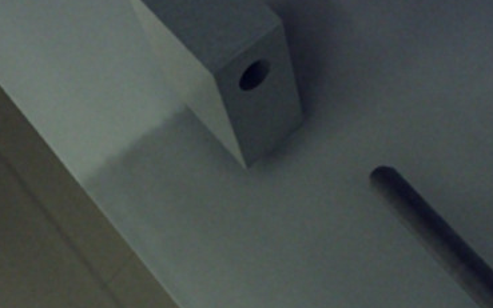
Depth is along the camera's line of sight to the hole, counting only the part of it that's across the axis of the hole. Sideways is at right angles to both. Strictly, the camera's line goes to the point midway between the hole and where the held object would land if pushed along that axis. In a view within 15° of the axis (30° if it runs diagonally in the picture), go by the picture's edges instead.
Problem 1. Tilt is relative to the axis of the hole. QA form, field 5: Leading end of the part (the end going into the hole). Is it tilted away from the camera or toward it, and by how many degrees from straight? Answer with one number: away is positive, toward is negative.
3.1°

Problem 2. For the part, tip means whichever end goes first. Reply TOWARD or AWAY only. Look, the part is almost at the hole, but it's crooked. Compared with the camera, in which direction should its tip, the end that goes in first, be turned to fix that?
TOWARD

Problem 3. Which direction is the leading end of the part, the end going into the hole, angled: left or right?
right

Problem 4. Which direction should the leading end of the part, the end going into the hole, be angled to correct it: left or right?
left

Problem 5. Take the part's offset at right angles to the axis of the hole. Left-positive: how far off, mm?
-3.2 mm

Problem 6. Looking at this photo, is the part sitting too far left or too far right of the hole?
It's sitting too far right.
